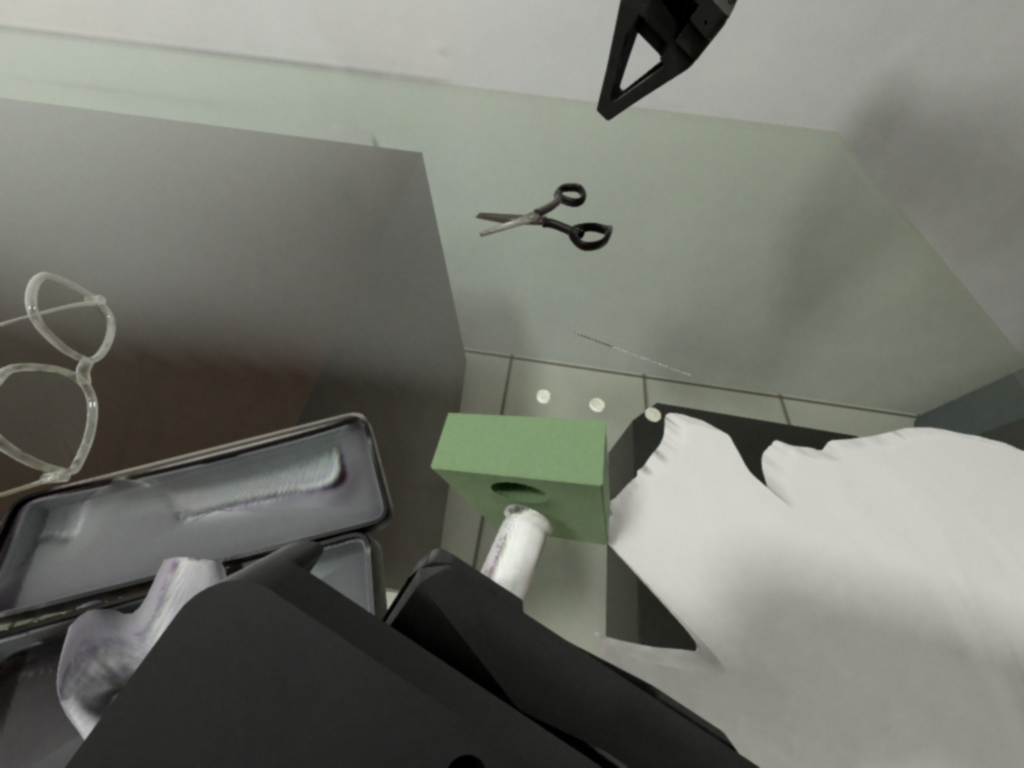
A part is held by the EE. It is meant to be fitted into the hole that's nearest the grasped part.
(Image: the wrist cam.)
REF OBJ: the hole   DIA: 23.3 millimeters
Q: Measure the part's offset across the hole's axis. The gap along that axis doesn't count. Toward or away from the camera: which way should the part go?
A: Toward the camera

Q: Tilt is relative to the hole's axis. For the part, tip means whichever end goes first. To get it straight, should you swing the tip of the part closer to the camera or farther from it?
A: closer

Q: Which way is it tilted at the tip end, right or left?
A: right

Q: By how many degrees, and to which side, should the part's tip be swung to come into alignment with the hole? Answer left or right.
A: 13 degrees, left

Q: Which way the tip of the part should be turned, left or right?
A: It should be turned to the left.

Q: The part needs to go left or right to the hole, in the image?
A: Left
